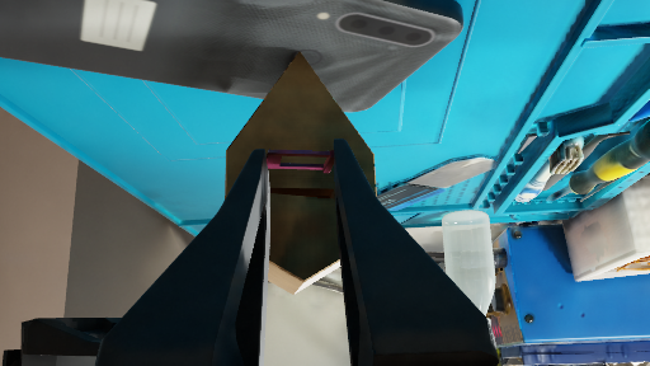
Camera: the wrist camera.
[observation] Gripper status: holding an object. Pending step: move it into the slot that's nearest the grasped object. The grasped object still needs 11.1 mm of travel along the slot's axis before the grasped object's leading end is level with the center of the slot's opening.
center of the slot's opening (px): [302, 193]
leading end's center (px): [297, 169]
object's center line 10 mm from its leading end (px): [301, 157]
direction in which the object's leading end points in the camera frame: [-0.17, 0.31, 0.94]
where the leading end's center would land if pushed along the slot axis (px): [293, 181]

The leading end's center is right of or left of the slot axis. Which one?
left

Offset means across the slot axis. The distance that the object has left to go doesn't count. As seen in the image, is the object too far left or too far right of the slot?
Too far left

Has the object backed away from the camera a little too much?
Yes

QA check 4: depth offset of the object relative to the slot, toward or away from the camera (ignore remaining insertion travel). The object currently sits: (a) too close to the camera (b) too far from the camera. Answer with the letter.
b
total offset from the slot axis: 4.8 mm
